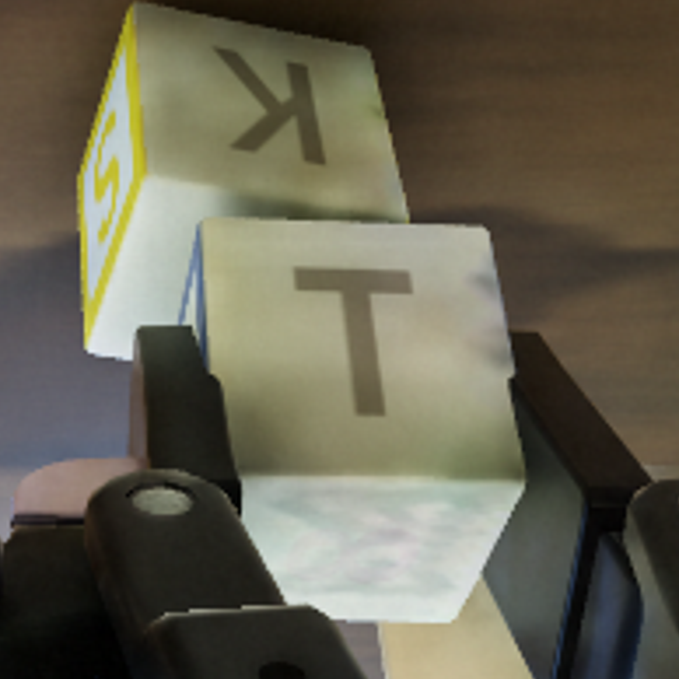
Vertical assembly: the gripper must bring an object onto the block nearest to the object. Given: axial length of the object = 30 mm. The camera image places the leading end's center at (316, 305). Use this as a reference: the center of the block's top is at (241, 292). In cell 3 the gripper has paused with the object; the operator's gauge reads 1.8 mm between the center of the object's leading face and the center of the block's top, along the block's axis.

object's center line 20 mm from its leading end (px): (334, 463)

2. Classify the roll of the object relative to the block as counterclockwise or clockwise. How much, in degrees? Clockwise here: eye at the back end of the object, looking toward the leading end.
counterclockwise, 9°

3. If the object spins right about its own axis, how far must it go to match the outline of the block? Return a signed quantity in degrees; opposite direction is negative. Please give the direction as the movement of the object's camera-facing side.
+9

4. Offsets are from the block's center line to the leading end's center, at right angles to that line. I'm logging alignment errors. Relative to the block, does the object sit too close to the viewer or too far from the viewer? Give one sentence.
It sits too far from the viewer.
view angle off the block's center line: 47°

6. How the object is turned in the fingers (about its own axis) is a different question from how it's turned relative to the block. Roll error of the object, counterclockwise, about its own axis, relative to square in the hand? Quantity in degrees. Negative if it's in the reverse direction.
-1
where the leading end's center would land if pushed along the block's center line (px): (315, 293)

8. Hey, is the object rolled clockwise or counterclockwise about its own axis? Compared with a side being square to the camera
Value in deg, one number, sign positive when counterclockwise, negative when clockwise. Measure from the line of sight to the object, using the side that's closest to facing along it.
-15

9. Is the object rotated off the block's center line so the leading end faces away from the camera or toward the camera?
toward

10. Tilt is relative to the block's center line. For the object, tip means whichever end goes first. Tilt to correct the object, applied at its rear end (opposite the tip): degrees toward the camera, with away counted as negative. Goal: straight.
6°
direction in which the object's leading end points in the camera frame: [-0.01, -0.81, 0.58]
